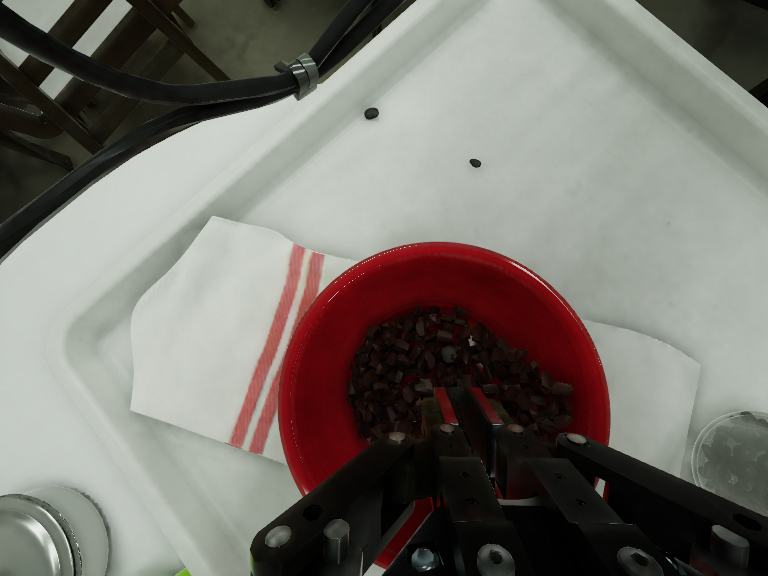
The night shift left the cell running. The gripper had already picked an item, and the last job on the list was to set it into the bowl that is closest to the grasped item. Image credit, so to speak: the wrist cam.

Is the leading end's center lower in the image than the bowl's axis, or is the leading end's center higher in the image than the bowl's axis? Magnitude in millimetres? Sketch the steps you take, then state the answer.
Leading end at (455, 395), bowl at (438, 406)
Gap along the axis ≈ 1.2 mm
Pushed straight in, it lands at (454, 394)
Its miss has a component of 11.3 px toward the top of the picture
Scale that way ≈ 2.09 px/mm
Offset = 11.3 / 2.09 = 5.4 mm
Answer: Higher, 5.4 mm
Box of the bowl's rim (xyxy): [290, 255, 599, 574]
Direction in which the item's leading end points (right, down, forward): [0.02, 0.28, 0.96]
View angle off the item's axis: 11°
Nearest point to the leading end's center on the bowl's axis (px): (438, 406)
